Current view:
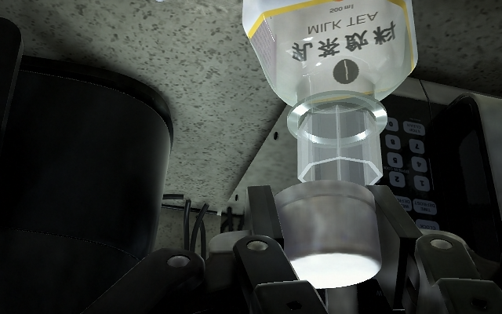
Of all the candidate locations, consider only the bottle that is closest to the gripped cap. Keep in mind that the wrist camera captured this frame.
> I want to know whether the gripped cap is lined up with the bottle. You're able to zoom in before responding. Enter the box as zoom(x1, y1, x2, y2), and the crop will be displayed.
zoom(230, 104, 440, 314)
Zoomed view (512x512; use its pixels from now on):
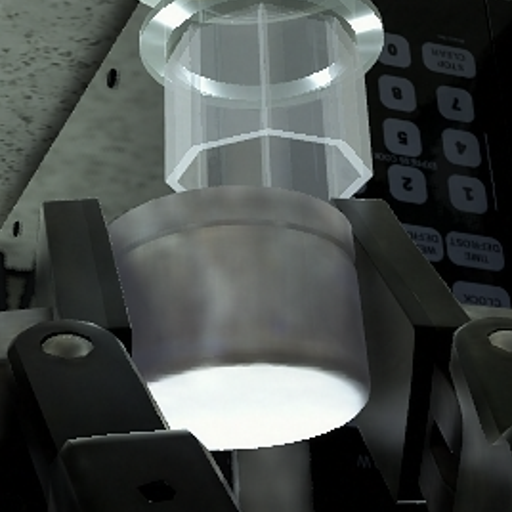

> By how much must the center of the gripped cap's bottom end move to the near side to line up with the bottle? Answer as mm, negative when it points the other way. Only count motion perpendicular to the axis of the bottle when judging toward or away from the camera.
-3.5

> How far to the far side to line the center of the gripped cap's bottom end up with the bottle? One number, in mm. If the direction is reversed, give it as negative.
3.5

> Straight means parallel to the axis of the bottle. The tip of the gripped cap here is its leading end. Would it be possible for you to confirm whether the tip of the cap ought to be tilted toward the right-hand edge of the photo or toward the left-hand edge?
It ought to be tilted toward the right-hand edge.

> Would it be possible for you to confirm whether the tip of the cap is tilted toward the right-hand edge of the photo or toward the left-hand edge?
It is tilted toward the left-hand edge.
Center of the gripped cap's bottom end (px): [222, 241]
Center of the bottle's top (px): [267, 179]
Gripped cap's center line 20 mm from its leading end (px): [237, 396]
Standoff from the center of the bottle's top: 10.3 mm
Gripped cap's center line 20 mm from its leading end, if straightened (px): [227, 397]
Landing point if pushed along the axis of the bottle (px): [220, 168]
